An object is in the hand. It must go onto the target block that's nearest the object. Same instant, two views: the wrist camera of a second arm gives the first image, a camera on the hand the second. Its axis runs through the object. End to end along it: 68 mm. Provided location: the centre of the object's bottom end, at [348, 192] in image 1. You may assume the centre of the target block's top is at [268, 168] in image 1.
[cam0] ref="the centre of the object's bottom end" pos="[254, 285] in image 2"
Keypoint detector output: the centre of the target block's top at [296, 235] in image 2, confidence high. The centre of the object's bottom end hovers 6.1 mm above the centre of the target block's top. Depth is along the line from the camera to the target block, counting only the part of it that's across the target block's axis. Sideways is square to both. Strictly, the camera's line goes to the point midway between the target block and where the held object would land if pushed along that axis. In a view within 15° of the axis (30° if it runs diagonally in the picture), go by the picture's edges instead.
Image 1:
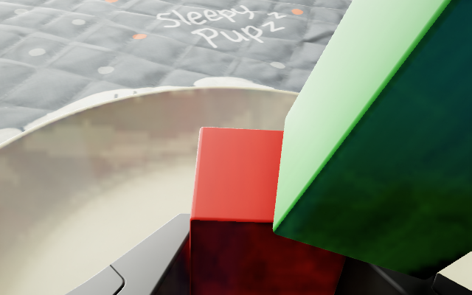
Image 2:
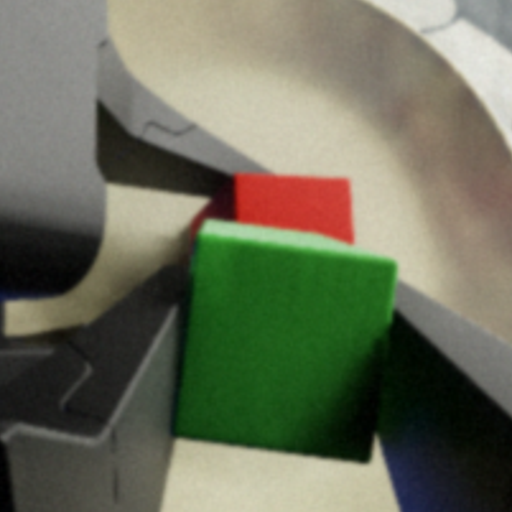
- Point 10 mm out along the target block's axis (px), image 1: [274, 131]
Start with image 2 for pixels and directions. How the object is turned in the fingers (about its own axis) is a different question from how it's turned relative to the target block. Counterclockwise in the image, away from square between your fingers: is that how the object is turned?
No
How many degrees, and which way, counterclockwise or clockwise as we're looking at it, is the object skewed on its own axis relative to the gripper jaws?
6 degrees clockwise
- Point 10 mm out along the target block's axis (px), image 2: [310, 228]
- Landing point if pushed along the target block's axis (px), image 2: [247, 288]
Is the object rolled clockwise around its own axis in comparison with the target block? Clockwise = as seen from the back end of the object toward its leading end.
Yes
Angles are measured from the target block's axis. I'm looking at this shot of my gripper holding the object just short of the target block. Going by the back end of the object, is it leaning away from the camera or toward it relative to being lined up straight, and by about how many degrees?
Toward the camera, 17°
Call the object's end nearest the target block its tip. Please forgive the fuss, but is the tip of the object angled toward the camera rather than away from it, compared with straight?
No
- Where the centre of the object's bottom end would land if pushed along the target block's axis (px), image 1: [341, 215]
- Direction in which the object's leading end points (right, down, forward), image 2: [0.02, -0.02, 1.00]
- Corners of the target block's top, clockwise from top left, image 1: [199, 123], [329, 130], [359, 227], [188, 220]
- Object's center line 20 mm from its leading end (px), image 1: [412, 122]
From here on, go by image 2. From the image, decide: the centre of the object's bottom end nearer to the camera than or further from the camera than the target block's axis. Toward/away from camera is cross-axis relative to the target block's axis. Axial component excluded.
Nearer
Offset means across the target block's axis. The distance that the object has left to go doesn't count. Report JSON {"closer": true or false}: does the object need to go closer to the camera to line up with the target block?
{"closer": false}
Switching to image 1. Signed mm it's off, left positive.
-16 mm
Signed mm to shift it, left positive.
16 mm
